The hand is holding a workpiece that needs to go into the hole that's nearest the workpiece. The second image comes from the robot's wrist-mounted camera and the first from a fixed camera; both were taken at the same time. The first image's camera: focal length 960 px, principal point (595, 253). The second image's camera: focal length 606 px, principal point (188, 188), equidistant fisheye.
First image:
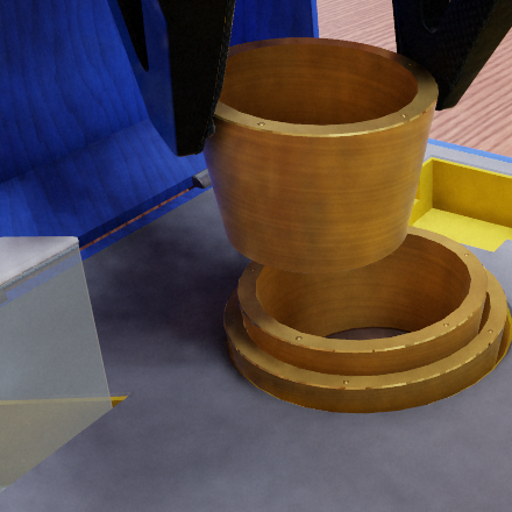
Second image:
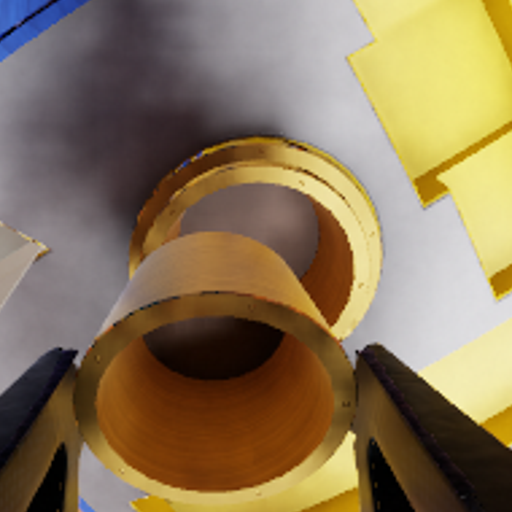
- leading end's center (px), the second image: (213, 311)
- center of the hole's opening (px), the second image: (256, 278)
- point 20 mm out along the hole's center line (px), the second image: (263, 324)
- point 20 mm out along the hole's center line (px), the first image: (362, 193)
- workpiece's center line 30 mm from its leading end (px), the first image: (315, 82)
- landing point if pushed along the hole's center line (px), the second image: (213, 278)
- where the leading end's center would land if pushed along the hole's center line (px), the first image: (323, 291)
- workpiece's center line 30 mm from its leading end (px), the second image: (215, 414)
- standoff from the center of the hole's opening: 15.1 mm
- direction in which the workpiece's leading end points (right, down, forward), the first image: [-0.13, 0.84, 0.53]
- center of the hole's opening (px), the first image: (365, 279)
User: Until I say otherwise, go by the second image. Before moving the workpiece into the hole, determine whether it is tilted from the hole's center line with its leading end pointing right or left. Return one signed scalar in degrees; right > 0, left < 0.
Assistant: 0
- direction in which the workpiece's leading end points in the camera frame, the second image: [0.02, -0.35, 0.94]
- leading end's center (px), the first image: (318, 225)
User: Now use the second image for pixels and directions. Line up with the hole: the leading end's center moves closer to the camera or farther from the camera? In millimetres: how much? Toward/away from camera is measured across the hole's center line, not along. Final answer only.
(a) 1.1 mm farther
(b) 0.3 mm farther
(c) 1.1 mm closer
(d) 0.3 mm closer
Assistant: a
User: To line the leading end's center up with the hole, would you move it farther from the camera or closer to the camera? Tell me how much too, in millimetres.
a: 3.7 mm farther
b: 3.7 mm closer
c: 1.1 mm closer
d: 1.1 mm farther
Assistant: d
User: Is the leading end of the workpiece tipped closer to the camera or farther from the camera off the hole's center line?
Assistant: closer
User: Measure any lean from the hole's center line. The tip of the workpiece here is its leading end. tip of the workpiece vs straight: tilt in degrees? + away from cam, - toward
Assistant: -4°
